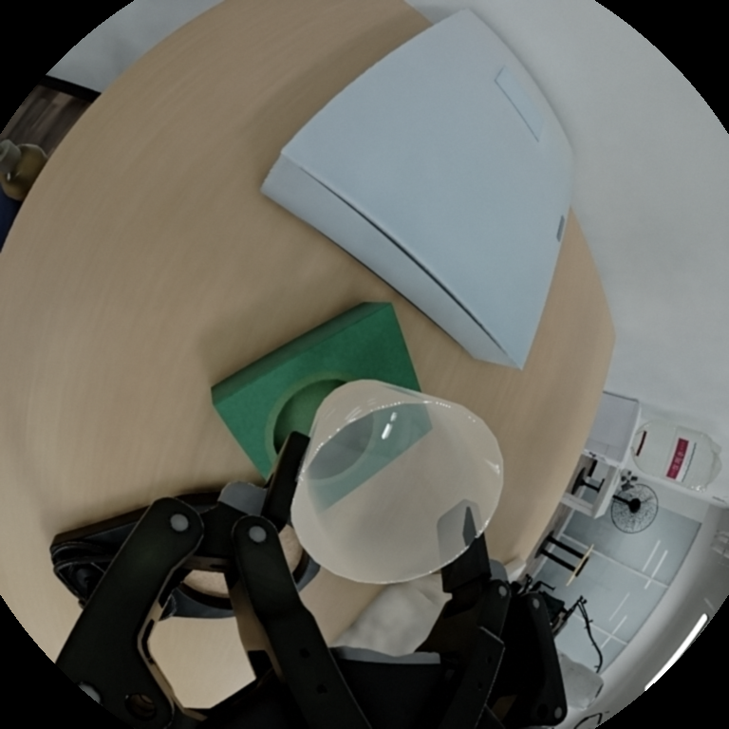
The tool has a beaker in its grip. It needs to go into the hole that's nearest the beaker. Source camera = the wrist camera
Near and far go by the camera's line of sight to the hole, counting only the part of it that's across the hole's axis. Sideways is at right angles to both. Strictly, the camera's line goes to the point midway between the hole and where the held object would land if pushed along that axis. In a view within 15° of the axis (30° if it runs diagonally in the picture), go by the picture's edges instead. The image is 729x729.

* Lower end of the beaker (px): (365,431)
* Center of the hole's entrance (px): (326,432)
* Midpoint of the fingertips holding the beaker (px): (383,473)
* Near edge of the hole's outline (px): (287,400)
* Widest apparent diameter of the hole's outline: 109 px
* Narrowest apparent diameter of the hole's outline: 92 px
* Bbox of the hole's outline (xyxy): [273, 379, 373, 479]
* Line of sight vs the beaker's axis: 21°
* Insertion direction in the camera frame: [-0.51, -0.19, 0.84]
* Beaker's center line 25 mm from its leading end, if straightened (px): (390,449)
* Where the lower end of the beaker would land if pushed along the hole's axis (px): (350,420)
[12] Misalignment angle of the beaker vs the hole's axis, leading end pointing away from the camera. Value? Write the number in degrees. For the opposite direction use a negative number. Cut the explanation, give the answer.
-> 19
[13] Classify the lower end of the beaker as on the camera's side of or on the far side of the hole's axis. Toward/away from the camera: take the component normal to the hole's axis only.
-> Far side
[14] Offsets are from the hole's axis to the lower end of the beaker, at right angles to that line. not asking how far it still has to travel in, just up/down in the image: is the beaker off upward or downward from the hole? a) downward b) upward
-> b
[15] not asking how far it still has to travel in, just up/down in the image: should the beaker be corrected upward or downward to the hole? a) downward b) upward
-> a
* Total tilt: 22°
